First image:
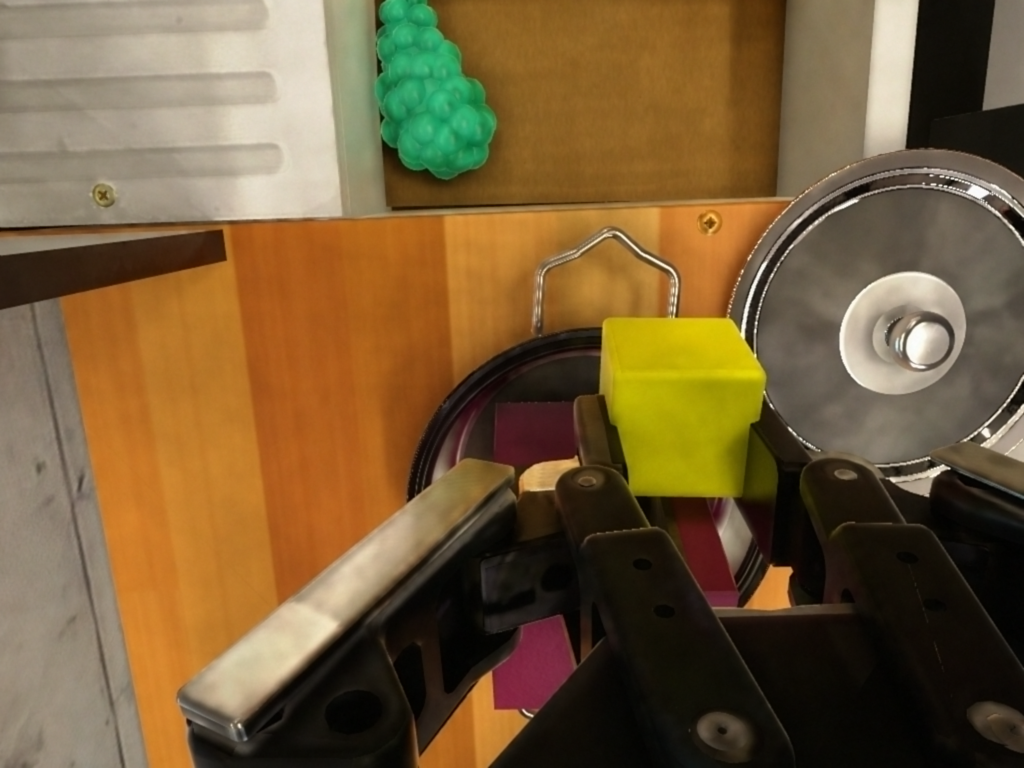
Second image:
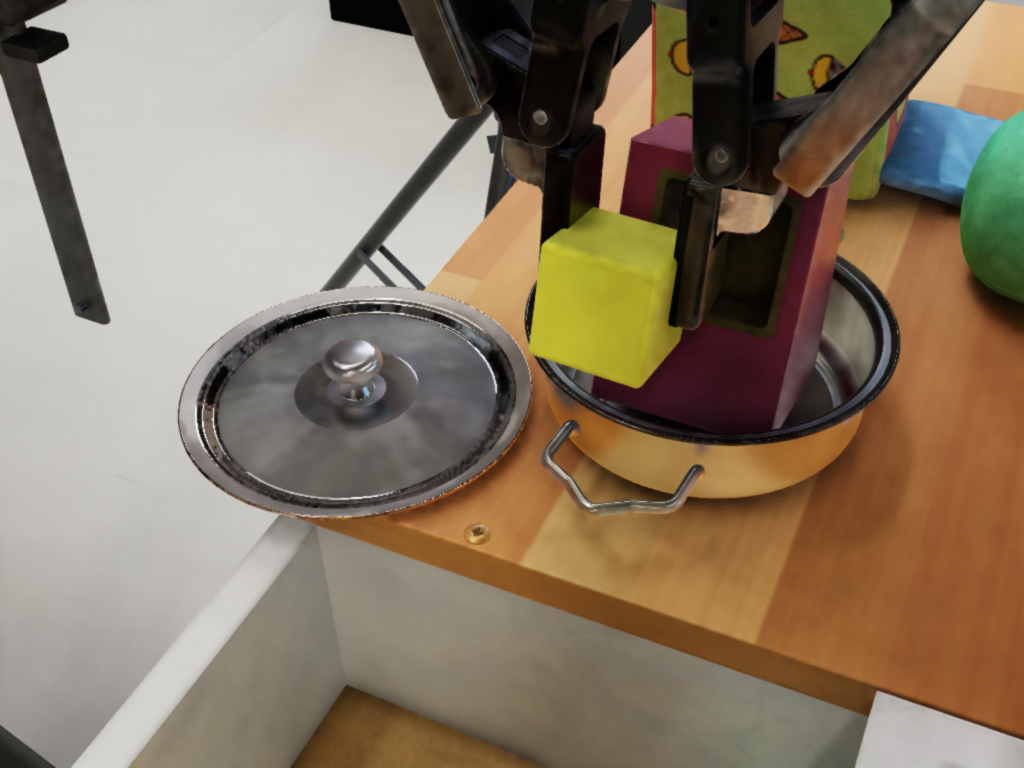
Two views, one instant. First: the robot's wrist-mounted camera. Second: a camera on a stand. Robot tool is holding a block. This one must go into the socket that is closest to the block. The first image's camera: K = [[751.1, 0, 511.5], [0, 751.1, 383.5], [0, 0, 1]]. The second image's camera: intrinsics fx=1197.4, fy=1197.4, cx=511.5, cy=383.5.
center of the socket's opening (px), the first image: (592, 514)
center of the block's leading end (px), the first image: (666, 461)
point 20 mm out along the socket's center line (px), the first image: (595, 441)
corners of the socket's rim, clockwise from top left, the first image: (520, 471), (652, 469), (677, 566), (521, 568)
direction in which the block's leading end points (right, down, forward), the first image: [0.01, 0.90, 0.45]
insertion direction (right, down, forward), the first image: [0.03, 0.85, 0.52]
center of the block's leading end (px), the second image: (635, 273)
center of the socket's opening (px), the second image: (716, 253)
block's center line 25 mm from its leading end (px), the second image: (597, 311)
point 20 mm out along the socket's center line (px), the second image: (693, 275)
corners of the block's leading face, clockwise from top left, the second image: (590, 203), (702, 234), (681, 343), (574, 310)
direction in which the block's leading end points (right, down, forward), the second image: [0.44, -0.42, 0.80]
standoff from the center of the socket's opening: 9.1 mm
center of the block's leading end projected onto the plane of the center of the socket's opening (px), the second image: (647, 264)
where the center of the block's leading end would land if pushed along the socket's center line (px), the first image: (663, 493)
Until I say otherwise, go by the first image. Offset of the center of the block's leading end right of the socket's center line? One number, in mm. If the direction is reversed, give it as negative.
15.5
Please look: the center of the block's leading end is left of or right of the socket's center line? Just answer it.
right
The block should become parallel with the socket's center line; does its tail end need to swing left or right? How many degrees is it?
0 degrees
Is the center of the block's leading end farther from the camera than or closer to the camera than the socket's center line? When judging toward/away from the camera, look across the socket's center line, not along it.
farther
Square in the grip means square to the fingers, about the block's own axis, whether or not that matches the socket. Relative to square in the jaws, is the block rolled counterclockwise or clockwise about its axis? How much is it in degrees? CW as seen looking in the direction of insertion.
clockwise, 1 degree
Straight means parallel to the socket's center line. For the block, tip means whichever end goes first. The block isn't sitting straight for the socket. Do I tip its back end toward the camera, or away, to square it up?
Toward
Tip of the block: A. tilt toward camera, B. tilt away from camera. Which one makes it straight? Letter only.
B
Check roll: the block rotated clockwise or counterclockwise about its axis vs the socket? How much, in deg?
clockwise, 1 degree
